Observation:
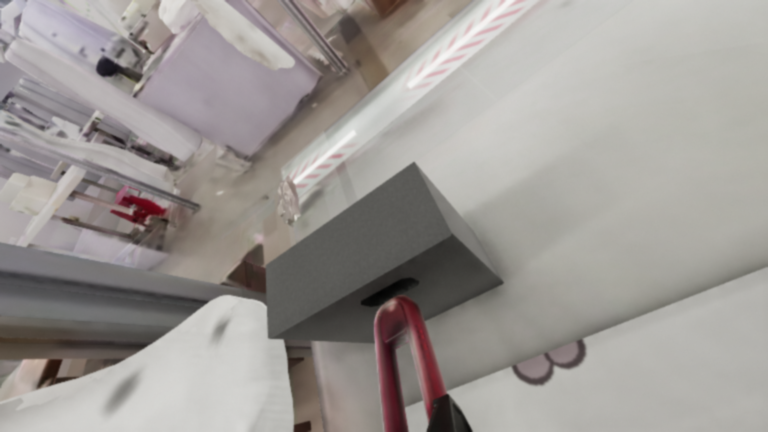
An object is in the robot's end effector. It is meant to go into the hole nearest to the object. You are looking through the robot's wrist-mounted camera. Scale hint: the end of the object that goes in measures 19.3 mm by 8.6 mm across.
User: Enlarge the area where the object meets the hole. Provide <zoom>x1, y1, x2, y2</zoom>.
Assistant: <zoom>290, 202, 520, 432</zoom>
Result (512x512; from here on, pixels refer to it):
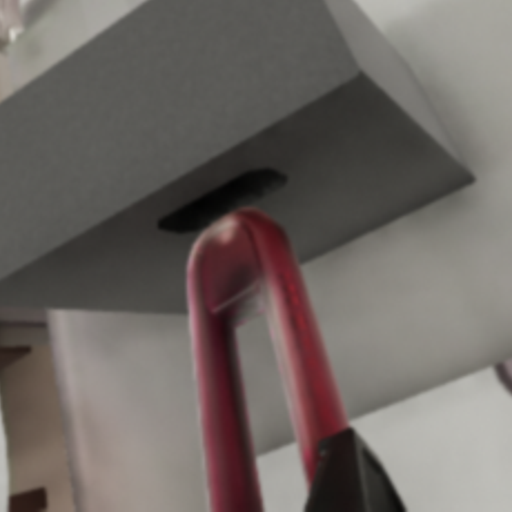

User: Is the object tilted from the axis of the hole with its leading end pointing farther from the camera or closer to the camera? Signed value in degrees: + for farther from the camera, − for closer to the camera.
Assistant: +19

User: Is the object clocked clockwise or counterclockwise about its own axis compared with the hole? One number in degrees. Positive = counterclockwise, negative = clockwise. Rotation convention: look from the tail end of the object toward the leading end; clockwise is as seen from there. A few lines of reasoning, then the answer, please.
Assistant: Across its leading end, its midline runs from [206, 237] to [256, 205]
Matched to the hole, that would run from [205, 236] to [257, 206]
So it's rolled about 2° counterclockwise
Final answer: +2

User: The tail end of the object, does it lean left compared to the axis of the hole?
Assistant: yes

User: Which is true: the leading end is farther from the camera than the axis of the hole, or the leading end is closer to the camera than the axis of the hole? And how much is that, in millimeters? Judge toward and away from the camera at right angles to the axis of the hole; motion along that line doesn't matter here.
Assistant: closer, 0.2 mm
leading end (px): [231, 221]
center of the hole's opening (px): [222, 202]
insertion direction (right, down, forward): [-0.28, -0.77, 0.58]
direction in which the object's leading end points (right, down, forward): [-0.13, -0.57, 0.81]
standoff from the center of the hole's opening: 3.8 mm
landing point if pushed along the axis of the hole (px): [224, 201]
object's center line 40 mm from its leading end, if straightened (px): [318, 498]
